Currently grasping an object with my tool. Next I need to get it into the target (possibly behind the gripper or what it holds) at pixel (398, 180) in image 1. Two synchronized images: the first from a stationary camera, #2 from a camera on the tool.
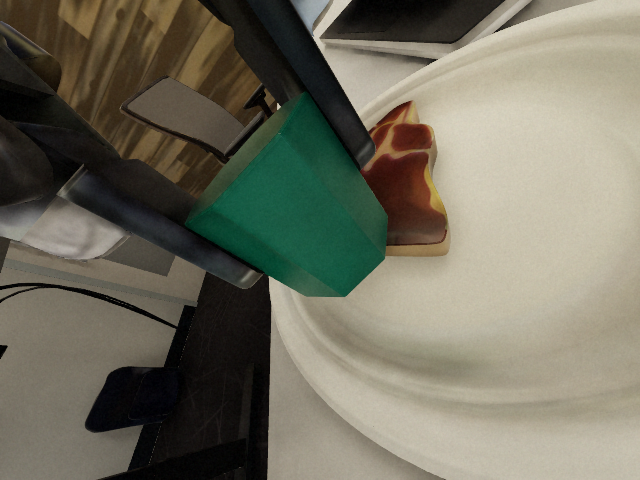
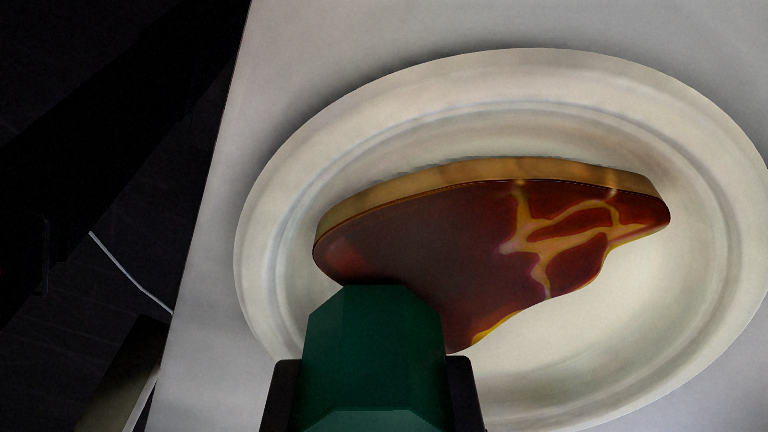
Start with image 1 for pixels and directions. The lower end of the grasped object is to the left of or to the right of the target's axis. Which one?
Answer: Left
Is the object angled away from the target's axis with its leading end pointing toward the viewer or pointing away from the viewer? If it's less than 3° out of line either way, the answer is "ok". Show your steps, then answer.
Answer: Leading end at (336, 246)
30 mm back along its center line: (273, 187)
If it were straight, that would be at (271, 195)
The difference has a component of 6.4 px away from the viewer
At about 1.92 px/mm, that's 6.4 / 1.92 = 3.3 mm
Its rear end leans asin(3.3 / 30) = 6° that way, so its leading end points toward the viewer
So: Toward
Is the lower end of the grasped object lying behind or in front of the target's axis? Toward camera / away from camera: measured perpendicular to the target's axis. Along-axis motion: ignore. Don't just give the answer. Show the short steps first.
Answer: Image 1: leading end at (336, 246), target at (398, 180)
Image 2: leading end at (374, 333), target at (491, 306)
Let g be the gap along the axis, d the offset away from image 1's camera, and s the offset to the right in image 1
s ≈ -31.8 mm
In image 1 it looks -9.7 mm out along the axis: 0.73 g + 0.66 d + 0.18 s = -9.7
In image 2 it looks 3.4 mm out along the axis: 0.74 g - 0.59 d + 0.3 s = 3.4
Solving: g = 6.7 mm, d = -13.5 mm
So: In front
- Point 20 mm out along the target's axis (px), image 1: (377, 139)
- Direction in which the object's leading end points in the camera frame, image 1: [0.60, 0.54, 0.59]
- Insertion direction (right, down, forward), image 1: [0.60, 0.45, 0.66]
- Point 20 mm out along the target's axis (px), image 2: (501, 363)
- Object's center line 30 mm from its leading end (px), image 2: (373, 423)
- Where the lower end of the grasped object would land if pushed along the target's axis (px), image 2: (376, 315)
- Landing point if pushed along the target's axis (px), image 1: (345, 253)
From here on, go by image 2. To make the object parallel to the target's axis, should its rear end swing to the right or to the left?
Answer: Left
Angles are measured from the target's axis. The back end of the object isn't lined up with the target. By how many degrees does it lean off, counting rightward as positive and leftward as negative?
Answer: +4°
